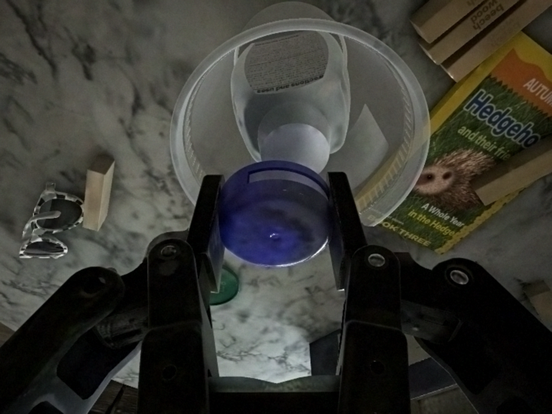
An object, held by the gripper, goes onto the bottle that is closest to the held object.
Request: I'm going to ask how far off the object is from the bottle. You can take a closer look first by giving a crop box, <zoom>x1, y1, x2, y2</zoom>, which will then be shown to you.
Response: <zoom>190, 30, 400, 240</zoom>
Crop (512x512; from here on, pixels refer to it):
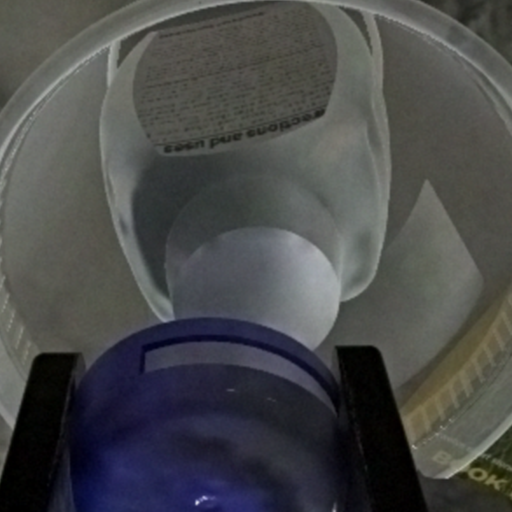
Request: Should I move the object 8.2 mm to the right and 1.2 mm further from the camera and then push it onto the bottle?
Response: No. Tilt the object's back end 6 degrees nearer to the camera, pivoting on its leading end. Then make that move, and guide it straight on.
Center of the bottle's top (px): [255, 303]
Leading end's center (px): [208, 423]
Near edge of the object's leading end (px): [201, 315]
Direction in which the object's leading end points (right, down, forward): [0.00, -0.71, 0.70]
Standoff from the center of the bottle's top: 35.2 mm
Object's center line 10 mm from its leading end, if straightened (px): [208, 469]
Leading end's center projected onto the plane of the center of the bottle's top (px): [210, 299]
